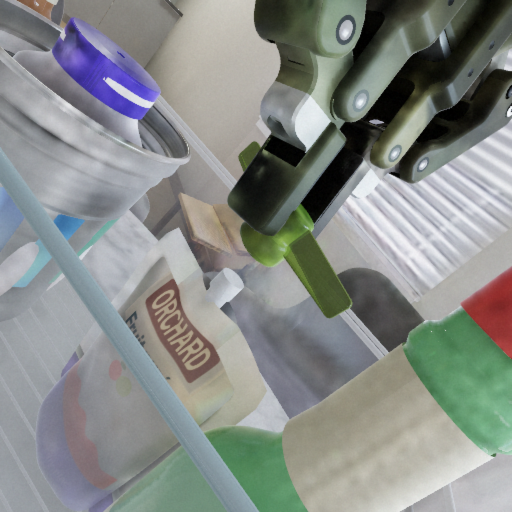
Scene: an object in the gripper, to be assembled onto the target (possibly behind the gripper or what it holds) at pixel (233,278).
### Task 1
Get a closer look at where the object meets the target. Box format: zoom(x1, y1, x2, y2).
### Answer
zoom(170, 150, 320, 300)
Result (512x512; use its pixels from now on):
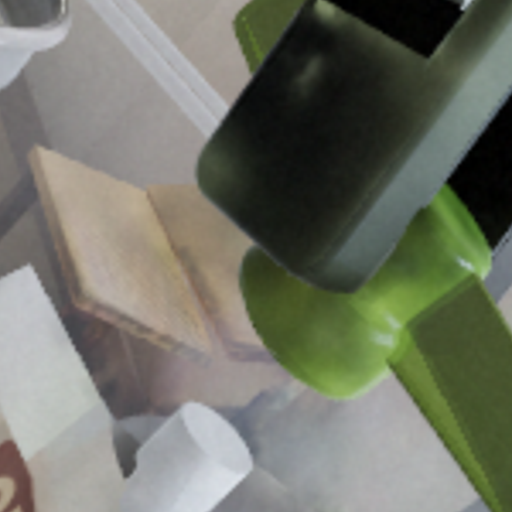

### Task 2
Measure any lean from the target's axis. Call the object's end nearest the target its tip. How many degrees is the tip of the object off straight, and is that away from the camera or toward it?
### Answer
5°, away from the camera

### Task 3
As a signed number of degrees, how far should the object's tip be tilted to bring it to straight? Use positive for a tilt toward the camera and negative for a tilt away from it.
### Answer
+5°

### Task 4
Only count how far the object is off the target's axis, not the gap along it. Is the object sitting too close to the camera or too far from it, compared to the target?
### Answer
Too close

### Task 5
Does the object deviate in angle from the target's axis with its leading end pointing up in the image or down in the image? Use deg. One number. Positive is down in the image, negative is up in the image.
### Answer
-7

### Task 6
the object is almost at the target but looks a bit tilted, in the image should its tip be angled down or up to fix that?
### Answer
its tip should be angled down.
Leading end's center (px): (287, 334)
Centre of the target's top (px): (217, 437)
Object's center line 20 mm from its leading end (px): (448, 213)
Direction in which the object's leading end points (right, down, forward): [-0.74, 0.55, 0.39]
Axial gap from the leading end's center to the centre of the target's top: 14.3 mm
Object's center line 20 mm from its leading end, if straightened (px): (433, 190)
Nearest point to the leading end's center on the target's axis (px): (311, 345)
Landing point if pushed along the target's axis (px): (192, 429)
